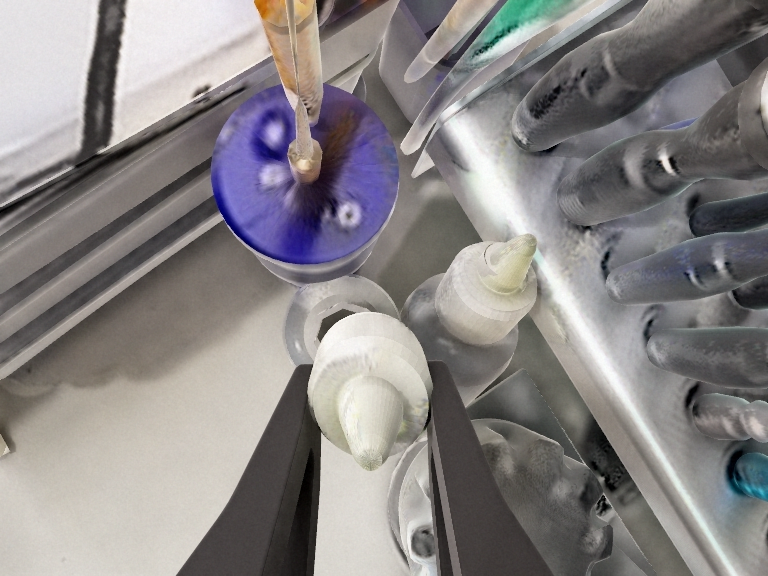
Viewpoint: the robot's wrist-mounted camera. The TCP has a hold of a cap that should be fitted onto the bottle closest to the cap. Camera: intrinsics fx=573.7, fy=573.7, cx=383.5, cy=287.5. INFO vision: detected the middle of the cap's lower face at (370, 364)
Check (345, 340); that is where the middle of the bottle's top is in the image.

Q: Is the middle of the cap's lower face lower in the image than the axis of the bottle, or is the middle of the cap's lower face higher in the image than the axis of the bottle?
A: lower

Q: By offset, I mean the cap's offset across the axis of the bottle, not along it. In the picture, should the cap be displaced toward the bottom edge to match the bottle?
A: No

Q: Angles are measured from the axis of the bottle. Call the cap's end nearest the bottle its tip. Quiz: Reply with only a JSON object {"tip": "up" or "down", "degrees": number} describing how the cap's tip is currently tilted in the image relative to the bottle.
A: {"tip": "up", "degrees": 12}

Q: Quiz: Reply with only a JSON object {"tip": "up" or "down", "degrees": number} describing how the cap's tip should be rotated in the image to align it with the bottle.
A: {"tip": "down", "degrees": 12}

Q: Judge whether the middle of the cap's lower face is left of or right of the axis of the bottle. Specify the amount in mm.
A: 5 mm right

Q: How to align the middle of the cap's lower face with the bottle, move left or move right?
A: left

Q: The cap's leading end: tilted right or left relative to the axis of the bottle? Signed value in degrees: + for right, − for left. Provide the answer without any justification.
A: 4
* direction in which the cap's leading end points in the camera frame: [0.00, -0.20, 0.98]

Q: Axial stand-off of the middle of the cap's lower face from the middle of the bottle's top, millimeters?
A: Unclear when looking along the axis: probably 11 to 26 mm. A look from the side would settle it.
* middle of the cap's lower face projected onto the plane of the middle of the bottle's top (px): (366, 353)
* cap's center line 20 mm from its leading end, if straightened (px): (376, 379)
